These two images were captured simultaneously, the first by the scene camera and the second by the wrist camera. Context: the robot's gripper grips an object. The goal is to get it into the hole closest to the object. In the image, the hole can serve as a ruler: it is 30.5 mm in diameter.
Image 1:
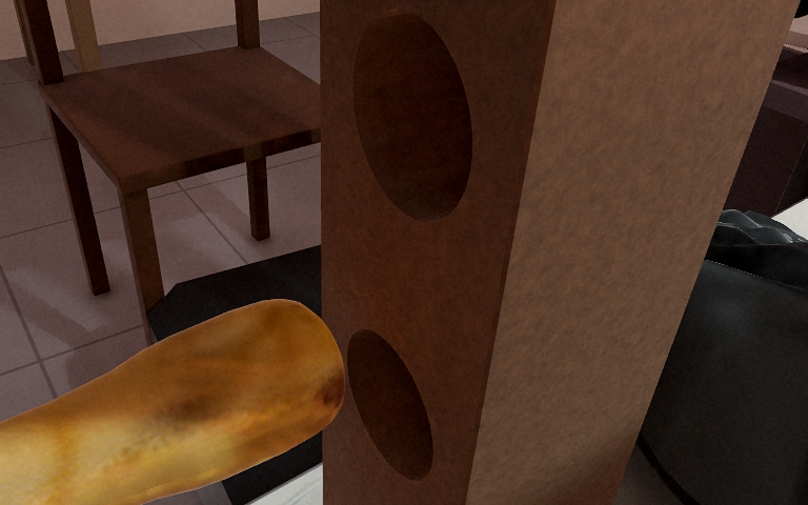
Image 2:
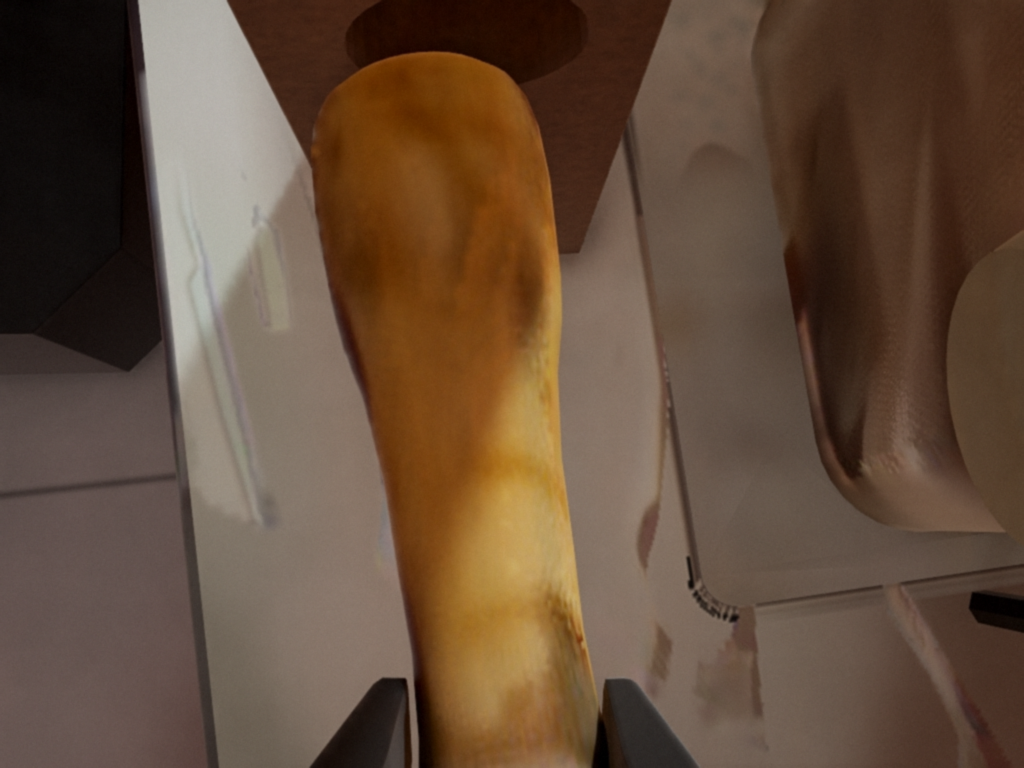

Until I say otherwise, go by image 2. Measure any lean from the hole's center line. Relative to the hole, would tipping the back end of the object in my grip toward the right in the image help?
No
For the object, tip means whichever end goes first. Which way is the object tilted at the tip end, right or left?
Left
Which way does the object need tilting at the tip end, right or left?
Right
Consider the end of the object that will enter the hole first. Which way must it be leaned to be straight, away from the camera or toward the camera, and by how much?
Toward the camera, 2°
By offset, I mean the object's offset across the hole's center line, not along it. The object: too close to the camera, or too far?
Too close
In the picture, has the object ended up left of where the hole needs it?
Yes
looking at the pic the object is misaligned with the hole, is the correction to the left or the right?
to the right
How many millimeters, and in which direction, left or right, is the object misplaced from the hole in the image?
6.3 mm, left
